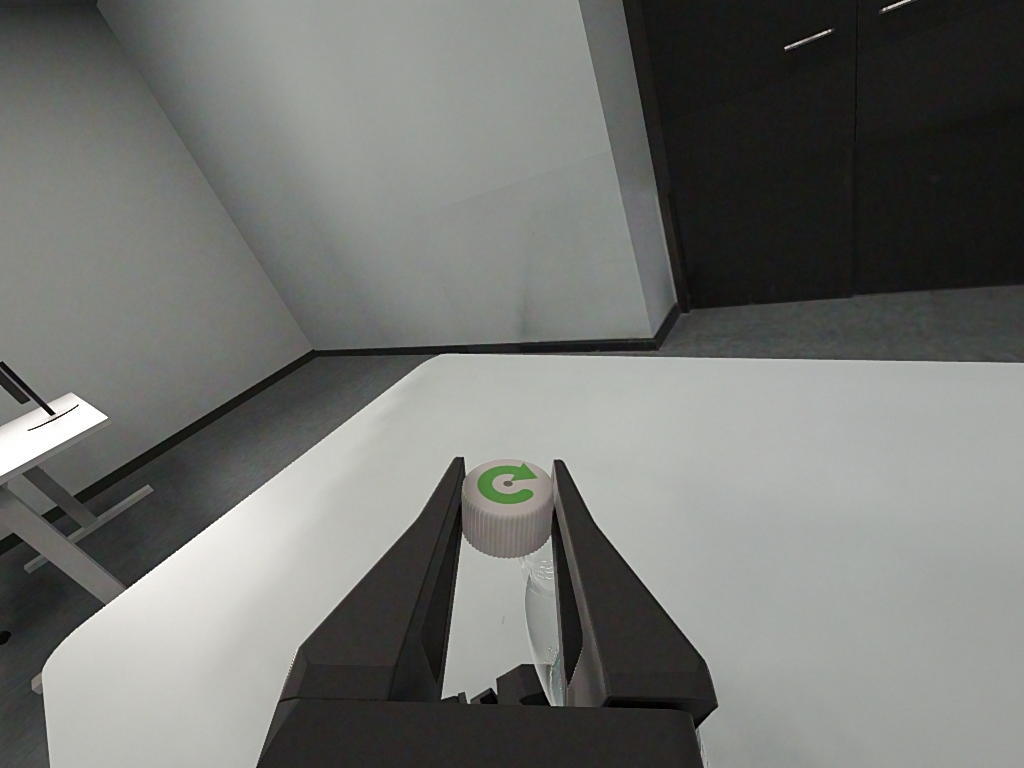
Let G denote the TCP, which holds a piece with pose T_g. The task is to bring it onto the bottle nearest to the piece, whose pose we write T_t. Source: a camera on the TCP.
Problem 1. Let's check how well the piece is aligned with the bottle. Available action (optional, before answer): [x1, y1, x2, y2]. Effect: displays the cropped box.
[410, 420, 650, 660]
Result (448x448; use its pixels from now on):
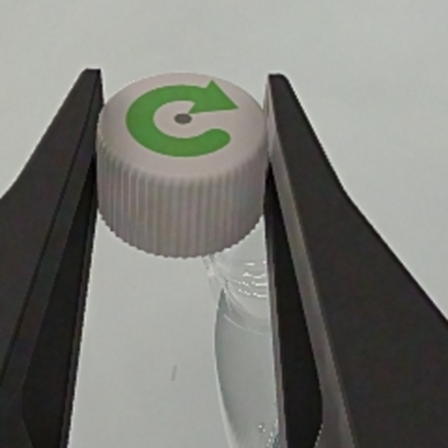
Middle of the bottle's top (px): [259, 205]
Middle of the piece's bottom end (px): [180, 192]
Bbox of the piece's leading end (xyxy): [96, 137, 265, 258]
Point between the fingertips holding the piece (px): [183, 92]
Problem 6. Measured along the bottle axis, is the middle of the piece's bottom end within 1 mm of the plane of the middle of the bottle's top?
No
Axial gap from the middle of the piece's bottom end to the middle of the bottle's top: 13.3 mm
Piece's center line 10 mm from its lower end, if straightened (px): [161, 154]
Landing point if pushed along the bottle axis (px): [204, 239]
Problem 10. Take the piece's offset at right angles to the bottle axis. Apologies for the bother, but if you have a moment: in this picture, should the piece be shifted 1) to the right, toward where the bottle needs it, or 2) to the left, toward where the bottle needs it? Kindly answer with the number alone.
1
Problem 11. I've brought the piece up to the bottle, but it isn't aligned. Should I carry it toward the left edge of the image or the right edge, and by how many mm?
The right edge, 12.5 mm
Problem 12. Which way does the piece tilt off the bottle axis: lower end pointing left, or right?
Left
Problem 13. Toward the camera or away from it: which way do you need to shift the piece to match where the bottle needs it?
Away
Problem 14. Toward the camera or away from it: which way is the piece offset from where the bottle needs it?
Toward
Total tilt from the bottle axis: 22°
